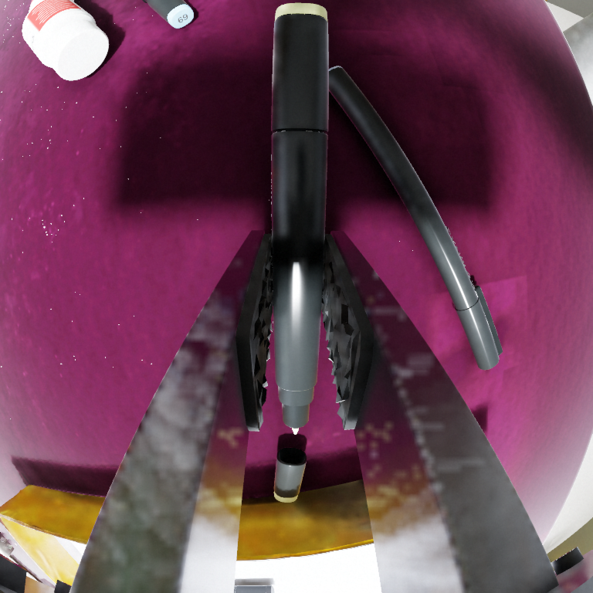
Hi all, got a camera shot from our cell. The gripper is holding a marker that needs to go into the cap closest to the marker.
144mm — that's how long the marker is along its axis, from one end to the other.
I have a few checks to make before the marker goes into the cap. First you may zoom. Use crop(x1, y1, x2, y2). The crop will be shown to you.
crop(210, 330, 390, 510)
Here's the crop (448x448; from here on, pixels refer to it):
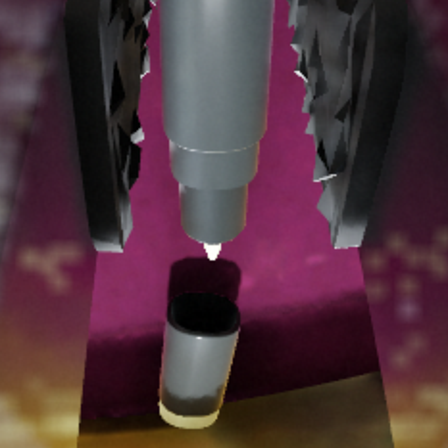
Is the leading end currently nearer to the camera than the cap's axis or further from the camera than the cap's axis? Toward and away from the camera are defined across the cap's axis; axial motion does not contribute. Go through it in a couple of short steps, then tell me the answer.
Leading end at (212, 257), cap at (204, 312)
Gap along the axis ≈ 17.4 mm
Pushed straight in, it lands at (200, 335)
Its miss has a component of 23.3 px nearer to the camera
Scale that way ≈ 3.44 px/mm
Offset = 23.3 / 3.44 = 6.8 mm
Answer: nearer
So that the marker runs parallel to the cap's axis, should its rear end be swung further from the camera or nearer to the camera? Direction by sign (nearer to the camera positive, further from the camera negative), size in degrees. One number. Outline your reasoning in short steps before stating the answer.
If it were straight, the marker would be seen about 55° from end-on
It's seen about 41° from end-on
Its rear end leans 55 - 41 = 14° nearer to the camera, so its leading end points further from the camera
Answer: -14
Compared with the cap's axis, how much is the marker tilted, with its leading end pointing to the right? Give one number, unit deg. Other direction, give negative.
5
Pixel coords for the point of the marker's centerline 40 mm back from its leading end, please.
(215, 58)
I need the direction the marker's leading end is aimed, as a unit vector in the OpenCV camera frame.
[-0.01, 0.92, 0.39]
